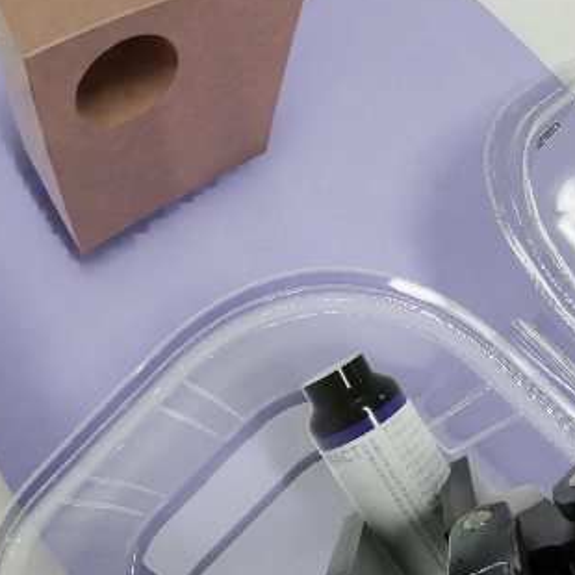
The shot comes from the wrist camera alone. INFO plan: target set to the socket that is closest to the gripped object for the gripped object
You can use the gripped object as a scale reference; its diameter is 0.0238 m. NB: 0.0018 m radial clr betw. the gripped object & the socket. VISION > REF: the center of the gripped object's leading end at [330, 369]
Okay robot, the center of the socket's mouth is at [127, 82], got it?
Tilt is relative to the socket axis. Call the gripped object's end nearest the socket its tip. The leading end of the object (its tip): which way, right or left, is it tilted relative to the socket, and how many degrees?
Right, 9°

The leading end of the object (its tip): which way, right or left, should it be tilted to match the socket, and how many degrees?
Left, 9°

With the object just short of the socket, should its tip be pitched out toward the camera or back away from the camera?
Back away from the camera

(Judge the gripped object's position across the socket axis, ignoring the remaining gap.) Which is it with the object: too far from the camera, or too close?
Too far from the camera, 20.7 mm.

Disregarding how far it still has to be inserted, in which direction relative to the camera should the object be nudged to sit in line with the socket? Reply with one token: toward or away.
toward
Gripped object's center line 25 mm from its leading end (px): [386, 462]
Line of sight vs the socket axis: 49°
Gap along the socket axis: 79.5 mm
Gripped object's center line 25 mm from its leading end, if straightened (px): [402, 455]
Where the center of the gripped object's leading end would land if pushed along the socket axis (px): [149, 127]
